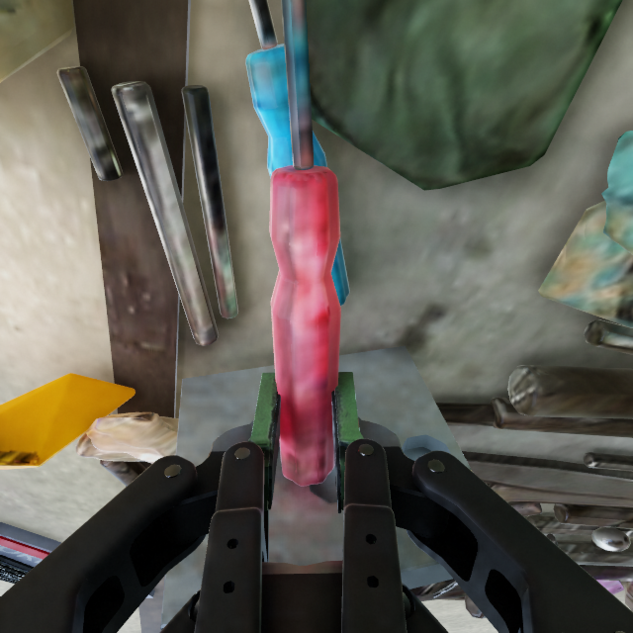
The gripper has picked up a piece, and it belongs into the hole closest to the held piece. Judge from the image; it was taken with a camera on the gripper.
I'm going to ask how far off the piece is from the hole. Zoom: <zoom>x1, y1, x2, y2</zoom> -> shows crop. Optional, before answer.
<zoom>200, 280, 470, 550</zoom>
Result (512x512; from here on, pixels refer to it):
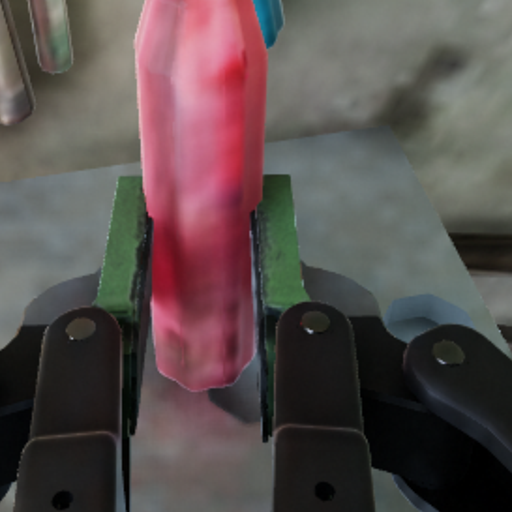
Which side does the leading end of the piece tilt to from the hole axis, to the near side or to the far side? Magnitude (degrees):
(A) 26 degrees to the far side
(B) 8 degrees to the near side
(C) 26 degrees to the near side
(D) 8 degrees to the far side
B
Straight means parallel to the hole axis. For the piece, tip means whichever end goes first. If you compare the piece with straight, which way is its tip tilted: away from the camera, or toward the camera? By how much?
Toward the camera, 8 degrees
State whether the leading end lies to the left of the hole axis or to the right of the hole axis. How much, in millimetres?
left, 11.8 mm
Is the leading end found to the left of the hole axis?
yes
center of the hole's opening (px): (255, 371)
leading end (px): (204, 352)
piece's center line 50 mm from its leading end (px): (200, 183)
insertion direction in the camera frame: [0.01, 0.78, 0.63]
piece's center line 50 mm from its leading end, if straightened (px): (197, 210)
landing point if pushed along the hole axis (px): (205, 370)
